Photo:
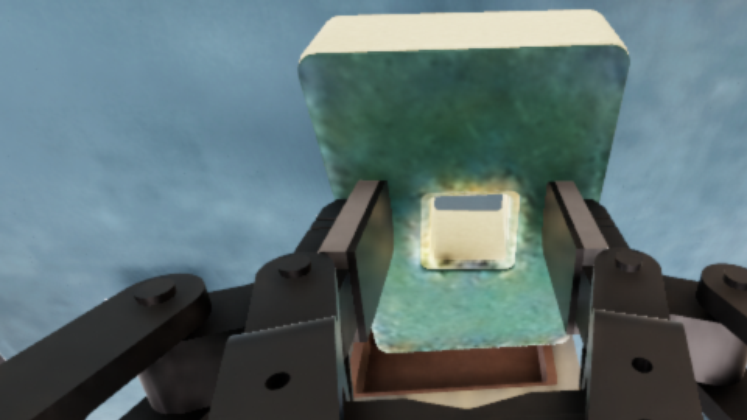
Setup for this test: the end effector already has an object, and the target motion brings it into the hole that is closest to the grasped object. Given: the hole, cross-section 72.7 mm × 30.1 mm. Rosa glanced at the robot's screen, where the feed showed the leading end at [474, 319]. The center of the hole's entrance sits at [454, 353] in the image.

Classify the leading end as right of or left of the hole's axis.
right
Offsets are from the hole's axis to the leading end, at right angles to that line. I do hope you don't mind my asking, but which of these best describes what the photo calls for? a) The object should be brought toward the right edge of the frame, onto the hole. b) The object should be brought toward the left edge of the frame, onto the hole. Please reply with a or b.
b
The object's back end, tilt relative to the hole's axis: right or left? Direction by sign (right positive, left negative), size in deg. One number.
-1.1
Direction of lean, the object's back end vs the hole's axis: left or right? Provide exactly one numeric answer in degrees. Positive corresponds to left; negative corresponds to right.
1.1
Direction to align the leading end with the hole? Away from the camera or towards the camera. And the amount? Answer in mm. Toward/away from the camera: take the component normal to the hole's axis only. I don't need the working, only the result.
towards, 2.8 mm
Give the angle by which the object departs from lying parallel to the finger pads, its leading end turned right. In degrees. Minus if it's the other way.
1.1
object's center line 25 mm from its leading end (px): [473, 275]
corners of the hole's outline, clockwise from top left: [366, 326], [538, 319], [548, 381], [353, 393]
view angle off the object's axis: 37.7°
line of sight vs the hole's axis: 34.2°
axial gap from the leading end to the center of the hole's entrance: 17.1 mm
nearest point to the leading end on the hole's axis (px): [453, 326]
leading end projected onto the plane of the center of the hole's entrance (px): [474, 346]
